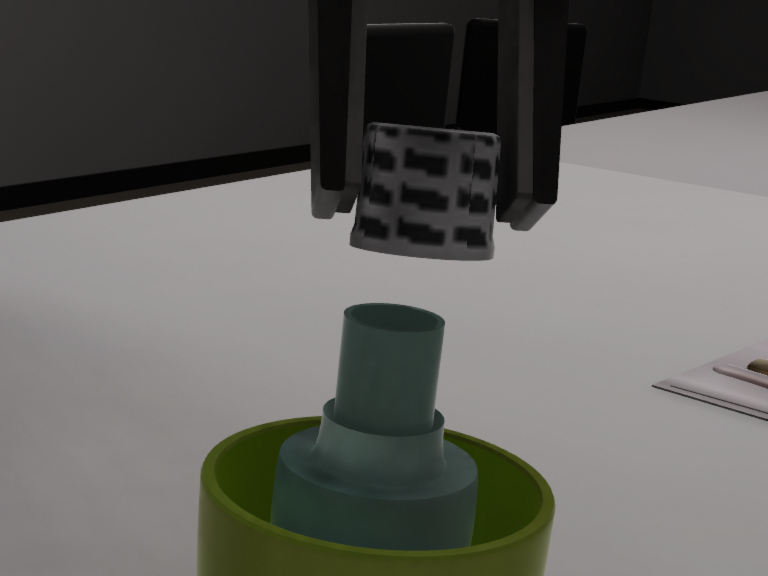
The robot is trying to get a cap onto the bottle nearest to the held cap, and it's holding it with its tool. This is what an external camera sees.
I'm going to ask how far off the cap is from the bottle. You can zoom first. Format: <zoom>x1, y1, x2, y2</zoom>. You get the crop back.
<zoom>120, 50, 510, 440</zoom>
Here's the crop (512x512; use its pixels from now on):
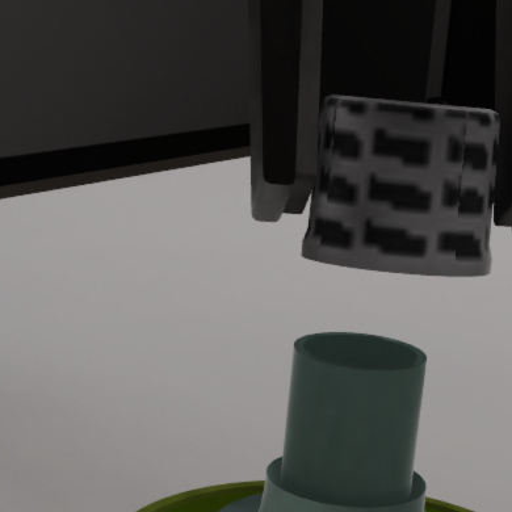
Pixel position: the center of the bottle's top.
(360, 350)
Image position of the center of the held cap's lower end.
(395, 263)
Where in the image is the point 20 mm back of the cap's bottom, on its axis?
(409, 124)
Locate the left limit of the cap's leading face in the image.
(301, 254)
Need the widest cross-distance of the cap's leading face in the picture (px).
190 px
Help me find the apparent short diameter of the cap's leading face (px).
18 px
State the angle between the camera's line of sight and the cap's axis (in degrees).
85 degrees
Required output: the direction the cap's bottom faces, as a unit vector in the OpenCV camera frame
[-0.09, 0.99, 0.13]
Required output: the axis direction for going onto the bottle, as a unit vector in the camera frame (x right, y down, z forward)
[-0.10, 0.96, 0.24]
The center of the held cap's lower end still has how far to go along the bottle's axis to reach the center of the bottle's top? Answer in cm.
1.50 cm
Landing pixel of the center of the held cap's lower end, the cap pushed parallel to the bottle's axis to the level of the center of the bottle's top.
(385, 363)
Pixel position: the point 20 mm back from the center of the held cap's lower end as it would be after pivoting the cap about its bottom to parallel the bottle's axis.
(410, 125)
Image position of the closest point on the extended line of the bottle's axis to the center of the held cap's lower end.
(370, 252)
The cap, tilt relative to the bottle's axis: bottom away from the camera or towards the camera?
Towards
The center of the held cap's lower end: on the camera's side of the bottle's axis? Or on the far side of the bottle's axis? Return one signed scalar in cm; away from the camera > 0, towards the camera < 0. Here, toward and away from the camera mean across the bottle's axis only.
-0.58
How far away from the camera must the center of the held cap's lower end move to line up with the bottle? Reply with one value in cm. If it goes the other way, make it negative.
0.58
